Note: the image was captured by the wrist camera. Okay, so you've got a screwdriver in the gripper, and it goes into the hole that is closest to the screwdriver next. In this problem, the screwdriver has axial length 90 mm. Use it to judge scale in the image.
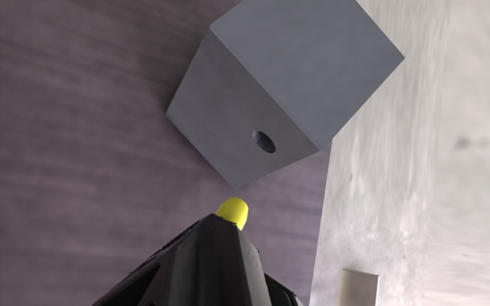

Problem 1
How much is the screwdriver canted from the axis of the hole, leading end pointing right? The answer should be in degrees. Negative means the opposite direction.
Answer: -9

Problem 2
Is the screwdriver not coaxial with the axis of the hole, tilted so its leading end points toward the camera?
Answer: no

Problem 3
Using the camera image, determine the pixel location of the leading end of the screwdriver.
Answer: [237, 206]

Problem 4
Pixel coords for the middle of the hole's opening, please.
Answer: [263, 142]

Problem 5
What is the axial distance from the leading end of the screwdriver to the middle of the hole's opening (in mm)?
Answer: 20.9

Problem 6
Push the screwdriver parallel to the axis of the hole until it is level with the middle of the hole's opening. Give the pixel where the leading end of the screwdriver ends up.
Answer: [282, 158]

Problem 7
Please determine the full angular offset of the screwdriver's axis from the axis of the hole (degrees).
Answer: 27

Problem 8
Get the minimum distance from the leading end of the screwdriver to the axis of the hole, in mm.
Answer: 7.7
